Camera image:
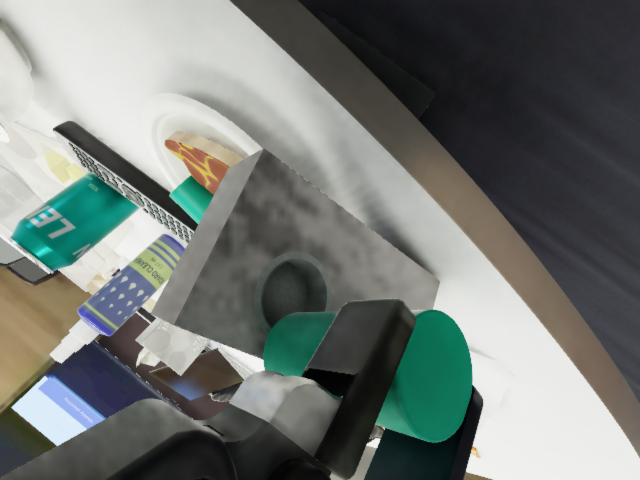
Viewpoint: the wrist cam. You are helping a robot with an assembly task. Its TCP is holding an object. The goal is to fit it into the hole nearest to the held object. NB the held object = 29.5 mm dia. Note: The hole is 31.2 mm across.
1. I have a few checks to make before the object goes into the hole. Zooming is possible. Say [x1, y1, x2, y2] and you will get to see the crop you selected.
[110, 110, 480, 480]
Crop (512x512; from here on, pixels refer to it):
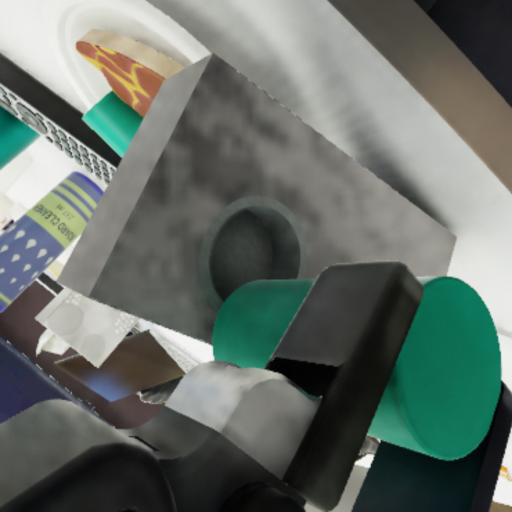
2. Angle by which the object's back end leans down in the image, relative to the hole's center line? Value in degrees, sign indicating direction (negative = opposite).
-6
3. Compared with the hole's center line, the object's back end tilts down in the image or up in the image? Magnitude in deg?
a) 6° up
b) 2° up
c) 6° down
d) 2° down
a
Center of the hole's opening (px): [257, 259]
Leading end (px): [260, 336]
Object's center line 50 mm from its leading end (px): [409, 357]
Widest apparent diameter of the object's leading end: 117 px
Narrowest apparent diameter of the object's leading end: 92 px
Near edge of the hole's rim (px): [211, 245]
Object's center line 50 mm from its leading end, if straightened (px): [409, 390]
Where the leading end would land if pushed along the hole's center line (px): [242, 329]
